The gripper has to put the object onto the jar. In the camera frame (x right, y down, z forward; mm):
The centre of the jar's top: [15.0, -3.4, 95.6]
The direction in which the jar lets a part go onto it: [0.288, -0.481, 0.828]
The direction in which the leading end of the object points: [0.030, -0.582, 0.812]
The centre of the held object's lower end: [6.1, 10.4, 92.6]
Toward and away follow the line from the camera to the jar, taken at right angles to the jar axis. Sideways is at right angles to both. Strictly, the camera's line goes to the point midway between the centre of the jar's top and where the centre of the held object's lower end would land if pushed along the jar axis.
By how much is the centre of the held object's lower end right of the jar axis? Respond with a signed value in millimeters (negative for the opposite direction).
-3
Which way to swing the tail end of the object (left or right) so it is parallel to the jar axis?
Left
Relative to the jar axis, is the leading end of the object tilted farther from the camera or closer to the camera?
Closer
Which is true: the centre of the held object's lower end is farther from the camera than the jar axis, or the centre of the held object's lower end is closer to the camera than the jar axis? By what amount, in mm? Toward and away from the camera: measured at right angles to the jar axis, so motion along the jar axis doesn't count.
Farther, 12 mm
